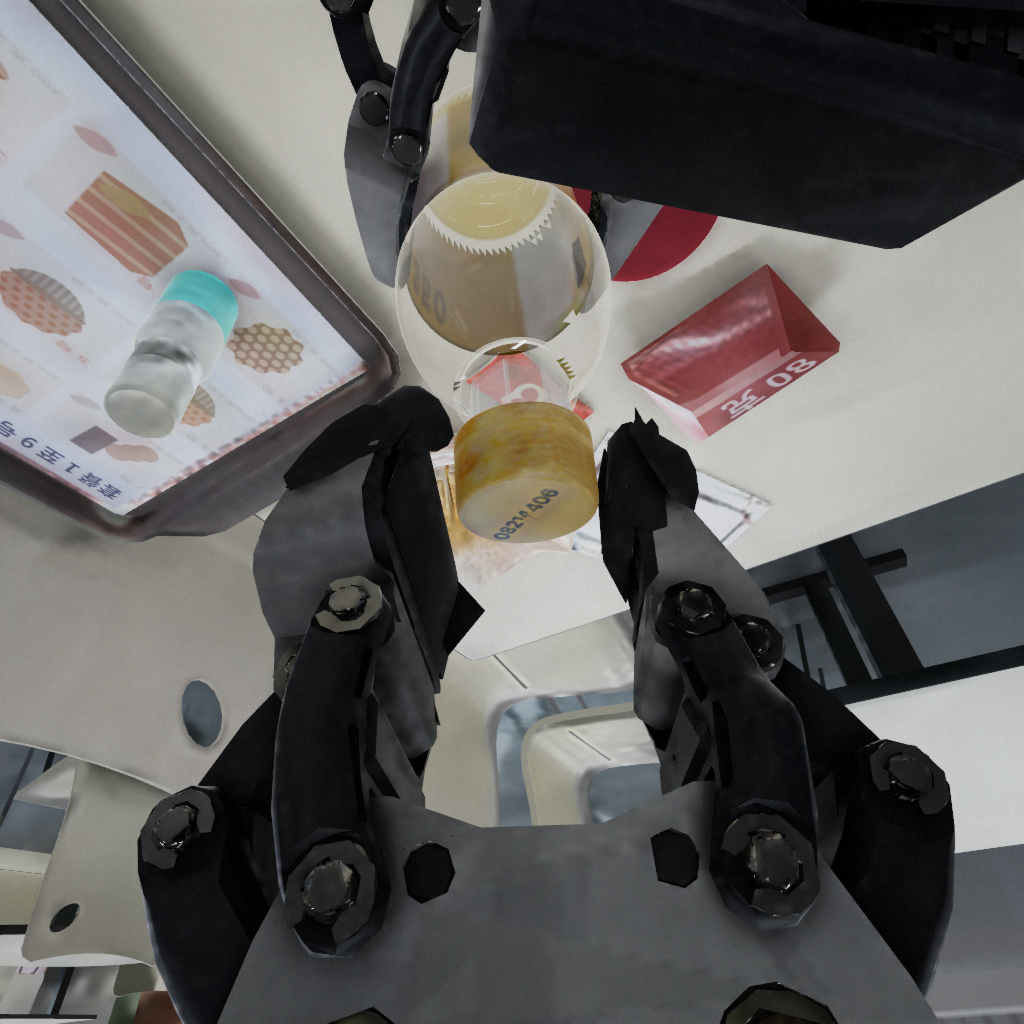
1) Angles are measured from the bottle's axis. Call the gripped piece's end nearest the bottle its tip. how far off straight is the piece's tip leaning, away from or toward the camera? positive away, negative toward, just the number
-13°

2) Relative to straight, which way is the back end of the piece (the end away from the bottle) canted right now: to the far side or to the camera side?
Far side

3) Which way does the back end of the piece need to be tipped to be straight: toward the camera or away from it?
The back end needs to be tipped toward the camera.

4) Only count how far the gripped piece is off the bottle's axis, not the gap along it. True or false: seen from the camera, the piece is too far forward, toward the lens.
True

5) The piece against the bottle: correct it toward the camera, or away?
away

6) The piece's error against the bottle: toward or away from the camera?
Toward
